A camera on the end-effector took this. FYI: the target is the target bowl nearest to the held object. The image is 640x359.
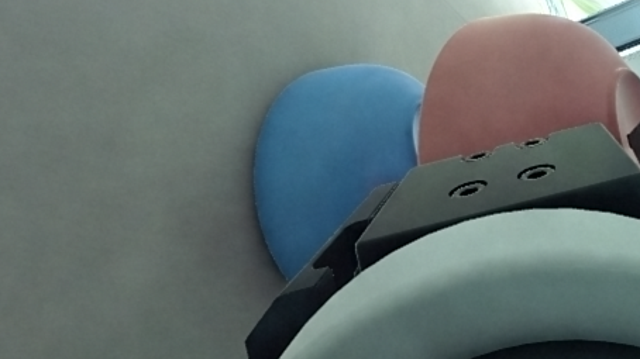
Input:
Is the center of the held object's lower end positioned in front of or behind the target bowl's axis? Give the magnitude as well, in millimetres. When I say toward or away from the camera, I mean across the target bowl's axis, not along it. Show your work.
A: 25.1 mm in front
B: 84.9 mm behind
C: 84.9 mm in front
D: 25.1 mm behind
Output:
Leading end at [524, 154], target bowl at [439, 145]
Gap along the axis ≈ 53.2 mm
Pushed straight on, it lands at [426, 189]
Its miss has a component of 24.6 px toward the viewer
Scale that way ≈ 0.98 px/mm
Offset = 24.6 / 0.98 = 25.1 mm
=> A
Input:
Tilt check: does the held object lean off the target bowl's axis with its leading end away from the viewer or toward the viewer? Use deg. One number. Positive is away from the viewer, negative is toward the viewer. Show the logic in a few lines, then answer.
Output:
If it were straight, the held object would be seen about 72° from end-on
It's seen about 56° from end-on
Its rear end leans 72 - 56 = 16° toward the viewer, so its leading end points away from the viewer
=> 16
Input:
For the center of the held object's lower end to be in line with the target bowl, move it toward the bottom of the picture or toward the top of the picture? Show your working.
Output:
Leading end at [524, 154], target bowl at [439, 145]
Gap along the axis ≈ 53.2 mm
Pushed straight on, it lands at [426, 189]
Its miss has a component of 37.0 px toward the bottom of the picture
Scale that way ≈ 1.99 px/mm
Offset = 37.0 / 1.99 = 18.6 mm
=> up
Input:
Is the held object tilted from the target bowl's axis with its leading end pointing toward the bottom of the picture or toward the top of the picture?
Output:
up
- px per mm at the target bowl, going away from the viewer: 0.9
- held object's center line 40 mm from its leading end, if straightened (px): [605, 125]
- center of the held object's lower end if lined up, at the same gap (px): [526, 112]
